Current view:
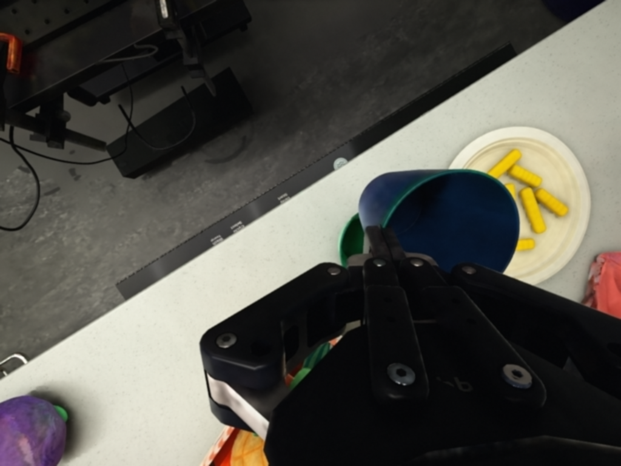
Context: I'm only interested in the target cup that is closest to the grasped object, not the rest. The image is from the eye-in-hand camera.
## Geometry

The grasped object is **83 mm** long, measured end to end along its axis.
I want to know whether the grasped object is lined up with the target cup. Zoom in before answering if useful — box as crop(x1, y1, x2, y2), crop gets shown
crop(200, 40, 530, 370)
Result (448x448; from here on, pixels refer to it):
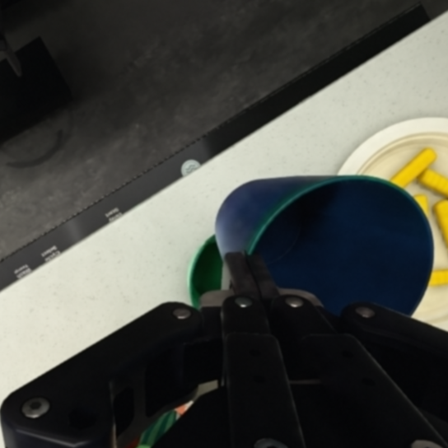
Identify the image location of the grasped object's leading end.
(258, 224)
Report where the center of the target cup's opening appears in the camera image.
(251, 284)
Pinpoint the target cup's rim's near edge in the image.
(192, 273)
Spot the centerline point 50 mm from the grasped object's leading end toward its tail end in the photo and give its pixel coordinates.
(299, 252)
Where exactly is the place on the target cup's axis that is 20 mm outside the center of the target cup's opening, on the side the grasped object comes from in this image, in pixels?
(263, 288)
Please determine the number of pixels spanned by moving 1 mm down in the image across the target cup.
1.6
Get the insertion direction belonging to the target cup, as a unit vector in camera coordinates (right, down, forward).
[-0.09, -0.07, 0.99]
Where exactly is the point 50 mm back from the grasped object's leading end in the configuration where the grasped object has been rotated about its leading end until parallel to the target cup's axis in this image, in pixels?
(296, 223)
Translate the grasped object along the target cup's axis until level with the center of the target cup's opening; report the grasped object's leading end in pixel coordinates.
(246, 224)
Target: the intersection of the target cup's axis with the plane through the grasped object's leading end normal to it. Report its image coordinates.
(264, 289)
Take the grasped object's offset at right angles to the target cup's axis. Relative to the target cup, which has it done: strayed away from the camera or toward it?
toward
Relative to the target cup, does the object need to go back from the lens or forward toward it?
Back from the lens, 10.9 mm.
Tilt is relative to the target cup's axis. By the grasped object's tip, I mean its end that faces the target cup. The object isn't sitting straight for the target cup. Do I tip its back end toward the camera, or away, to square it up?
Toward
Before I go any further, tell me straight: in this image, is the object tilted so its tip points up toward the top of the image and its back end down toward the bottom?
Yes
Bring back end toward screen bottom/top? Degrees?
Toward screen top, 14°
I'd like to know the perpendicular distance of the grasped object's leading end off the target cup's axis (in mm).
37.1 mm
